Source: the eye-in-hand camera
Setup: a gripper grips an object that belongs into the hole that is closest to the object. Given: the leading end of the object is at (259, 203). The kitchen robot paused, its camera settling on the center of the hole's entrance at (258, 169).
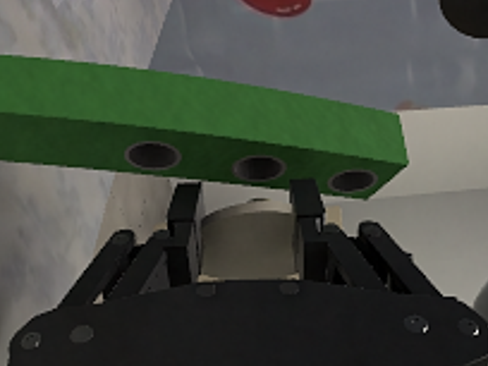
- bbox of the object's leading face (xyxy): [242, 194, 276, 211]
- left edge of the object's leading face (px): (242, 204)
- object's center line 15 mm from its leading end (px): (261, 246)
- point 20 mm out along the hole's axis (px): (261, 226)
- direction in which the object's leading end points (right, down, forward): [-0.03, -0.88, 0.47]
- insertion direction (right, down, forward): [-0.03, -0.92, 0.38]
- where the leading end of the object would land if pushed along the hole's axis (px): (258, 169)
